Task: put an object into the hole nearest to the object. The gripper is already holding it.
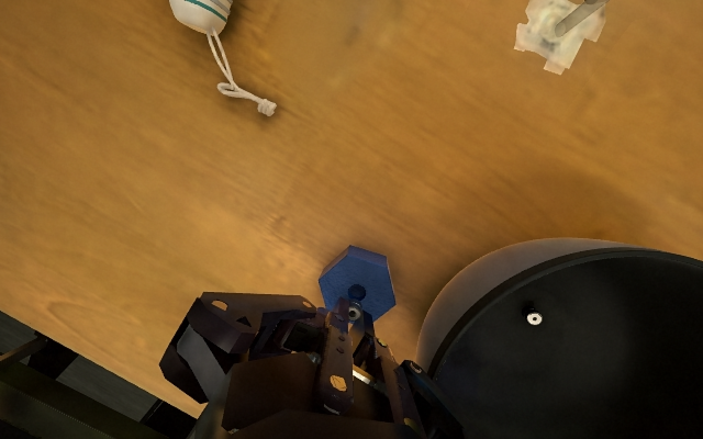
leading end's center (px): (354, 305)
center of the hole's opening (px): (356, 292)
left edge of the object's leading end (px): (345, 304)
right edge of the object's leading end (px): (362, 307)
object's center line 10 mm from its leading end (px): (352, 314)
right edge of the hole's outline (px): (366, 294)
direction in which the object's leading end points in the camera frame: [0.10, -0.22, 0.97]
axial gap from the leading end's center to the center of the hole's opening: 13 mm
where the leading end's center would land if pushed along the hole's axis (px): (355, 296)
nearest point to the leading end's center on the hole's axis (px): (355, 301)
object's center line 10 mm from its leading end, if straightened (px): (352, 314)
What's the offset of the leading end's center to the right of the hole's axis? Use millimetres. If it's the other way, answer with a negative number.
-1
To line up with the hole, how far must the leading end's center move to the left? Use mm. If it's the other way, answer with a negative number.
-1
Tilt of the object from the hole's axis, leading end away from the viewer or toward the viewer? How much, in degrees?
0 degrees
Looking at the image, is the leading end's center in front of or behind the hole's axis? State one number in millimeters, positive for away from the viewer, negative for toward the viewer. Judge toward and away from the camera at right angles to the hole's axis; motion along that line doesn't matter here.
3
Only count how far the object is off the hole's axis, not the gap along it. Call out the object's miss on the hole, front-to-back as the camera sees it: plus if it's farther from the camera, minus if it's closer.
+3 mm
